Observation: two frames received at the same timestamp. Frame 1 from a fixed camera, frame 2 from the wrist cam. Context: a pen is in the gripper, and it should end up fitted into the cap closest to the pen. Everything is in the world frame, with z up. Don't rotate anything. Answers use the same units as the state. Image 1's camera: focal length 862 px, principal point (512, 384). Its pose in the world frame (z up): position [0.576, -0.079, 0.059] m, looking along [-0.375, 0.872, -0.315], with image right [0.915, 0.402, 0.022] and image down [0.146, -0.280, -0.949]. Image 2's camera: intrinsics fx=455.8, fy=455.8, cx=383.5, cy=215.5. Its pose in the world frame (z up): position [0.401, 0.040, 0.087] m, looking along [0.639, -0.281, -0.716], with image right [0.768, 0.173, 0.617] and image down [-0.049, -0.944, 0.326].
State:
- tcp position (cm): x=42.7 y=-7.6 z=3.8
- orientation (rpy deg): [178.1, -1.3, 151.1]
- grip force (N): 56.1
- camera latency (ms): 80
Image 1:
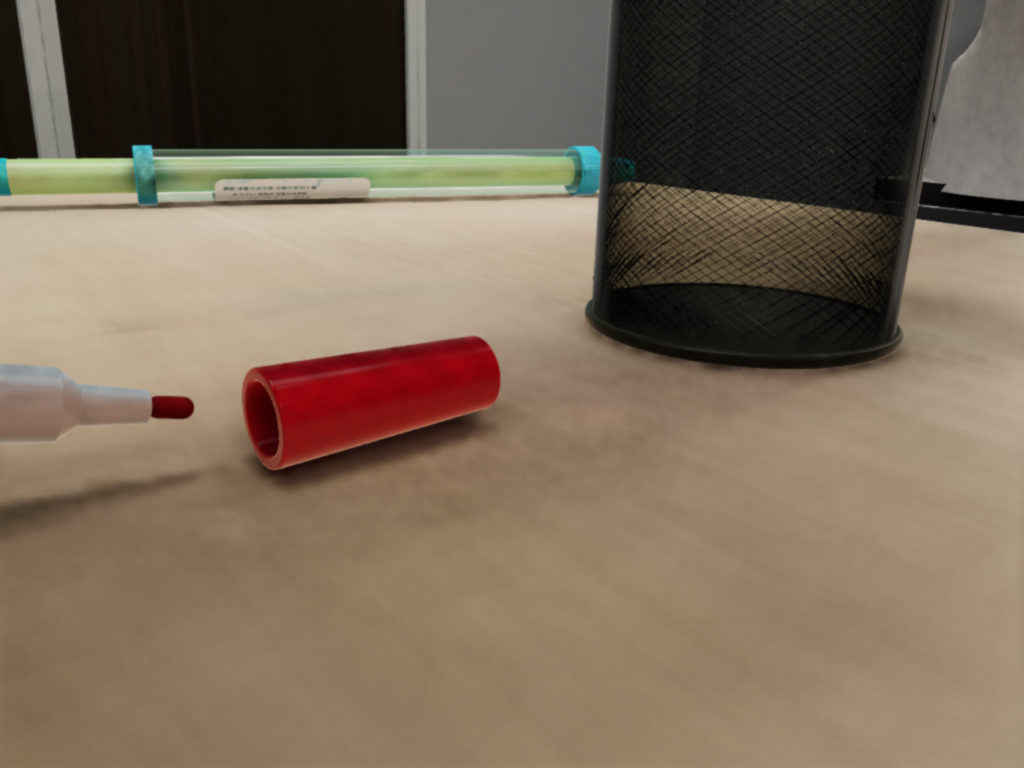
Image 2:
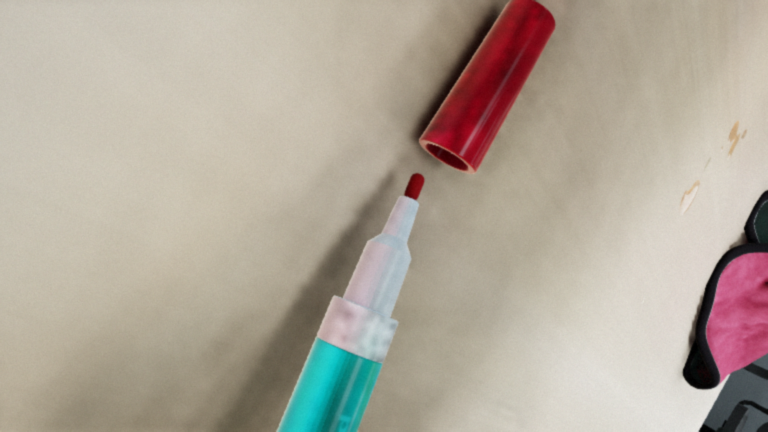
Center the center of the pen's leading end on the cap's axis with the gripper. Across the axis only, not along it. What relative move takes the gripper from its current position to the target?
x=0.6 y=-0.3 z=-0.2
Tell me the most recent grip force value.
56.1 N
